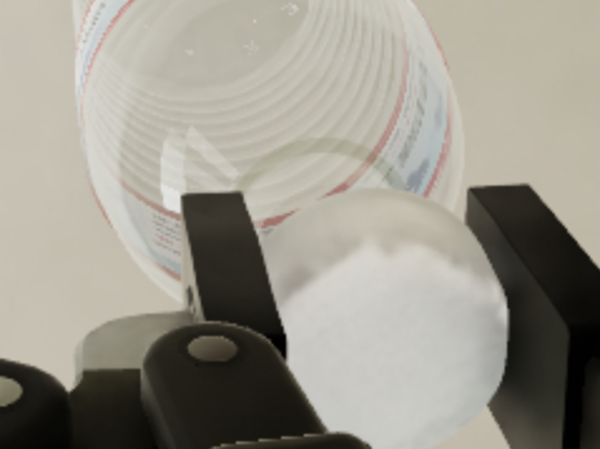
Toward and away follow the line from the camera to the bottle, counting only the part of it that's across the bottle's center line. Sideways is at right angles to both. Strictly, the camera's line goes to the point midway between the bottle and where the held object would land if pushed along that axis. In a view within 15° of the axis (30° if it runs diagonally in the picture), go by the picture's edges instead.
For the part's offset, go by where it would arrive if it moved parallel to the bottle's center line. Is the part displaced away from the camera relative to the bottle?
No

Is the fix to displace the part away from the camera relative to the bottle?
Yes

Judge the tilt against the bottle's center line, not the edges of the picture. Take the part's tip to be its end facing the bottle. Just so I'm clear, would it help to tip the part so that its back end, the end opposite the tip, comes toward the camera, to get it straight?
Yes

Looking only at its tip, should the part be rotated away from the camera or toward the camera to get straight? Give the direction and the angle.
Away from the camera, 3°

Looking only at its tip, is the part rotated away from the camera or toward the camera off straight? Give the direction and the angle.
Toward the camera, 3°

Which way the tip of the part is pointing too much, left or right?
It points too much to the right.
